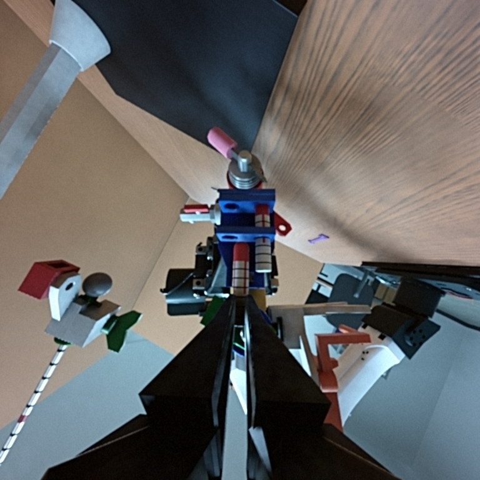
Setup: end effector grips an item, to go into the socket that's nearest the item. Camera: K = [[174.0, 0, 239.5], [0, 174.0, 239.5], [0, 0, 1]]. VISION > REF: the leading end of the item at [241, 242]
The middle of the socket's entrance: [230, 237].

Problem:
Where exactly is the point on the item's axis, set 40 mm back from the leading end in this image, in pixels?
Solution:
[239, 312]
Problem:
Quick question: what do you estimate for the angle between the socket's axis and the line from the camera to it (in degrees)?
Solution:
75°
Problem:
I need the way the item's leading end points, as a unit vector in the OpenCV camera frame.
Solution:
[0.03, -0.97, 0.26]
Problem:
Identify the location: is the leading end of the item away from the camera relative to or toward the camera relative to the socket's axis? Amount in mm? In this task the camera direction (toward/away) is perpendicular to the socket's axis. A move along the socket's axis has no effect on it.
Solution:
Hard to tell from this view: somewhere between 5.0 mm toward and 5.0 mm away. I'd look again from closer, or from another side.
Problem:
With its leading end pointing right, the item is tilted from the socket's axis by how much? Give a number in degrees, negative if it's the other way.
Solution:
0
